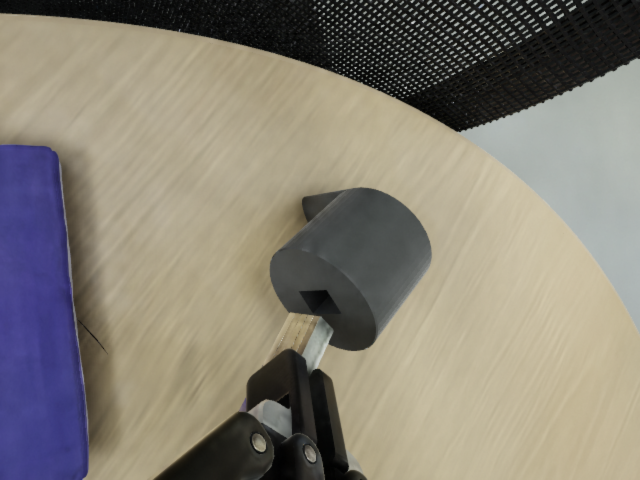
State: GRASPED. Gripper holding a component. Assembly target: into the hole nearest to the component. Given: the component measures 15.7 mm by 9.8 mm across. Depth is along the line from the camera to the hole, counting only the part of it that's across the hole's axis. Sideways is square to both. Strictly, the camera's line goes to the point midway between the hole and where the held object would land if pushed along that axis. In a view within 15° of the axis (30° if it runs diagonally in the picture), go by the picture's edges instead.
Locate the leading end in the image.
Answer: (312, 320)
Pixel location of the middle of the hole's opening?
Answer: (319, 302)
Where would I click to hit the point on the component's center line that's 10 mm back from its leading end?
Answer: (300, 343)
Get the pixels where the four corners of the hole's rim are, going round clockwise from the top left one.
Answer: (298, 291), (327, 289), (341, 313), (312, 313)
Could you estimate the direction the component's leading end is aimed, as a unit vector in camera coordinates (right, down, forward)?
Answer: [0.40, -0.76, 0.51]
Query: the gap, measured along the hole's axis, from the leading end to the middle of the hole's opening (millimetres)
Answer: 8.3
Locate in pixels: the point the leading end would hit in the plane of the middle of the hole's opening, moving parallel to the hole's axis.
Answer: (324, 306)
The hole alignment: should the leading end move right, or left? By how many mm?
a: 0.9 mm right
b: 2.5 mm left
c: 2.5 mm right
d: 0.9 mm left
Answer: b
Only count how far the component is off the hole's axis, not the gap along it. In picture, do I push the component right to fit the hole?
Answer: No
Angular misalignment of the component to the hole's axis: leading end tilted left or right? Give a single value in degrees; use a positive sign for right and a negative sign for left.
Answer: -15
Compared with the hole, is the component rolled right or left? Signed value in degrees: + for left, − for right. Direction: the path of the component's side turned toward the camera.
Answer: -11
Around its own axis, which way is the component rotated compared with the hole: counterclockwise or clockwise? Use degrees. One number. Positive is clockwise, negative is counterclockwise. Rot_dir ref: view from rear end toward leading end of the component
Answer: 11
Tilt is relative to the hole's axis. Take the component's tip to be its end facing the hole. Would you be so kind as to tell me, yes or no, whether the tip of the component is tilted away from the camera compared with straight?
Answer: No
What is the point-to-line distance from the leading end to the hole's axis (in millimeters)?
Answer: 2.5
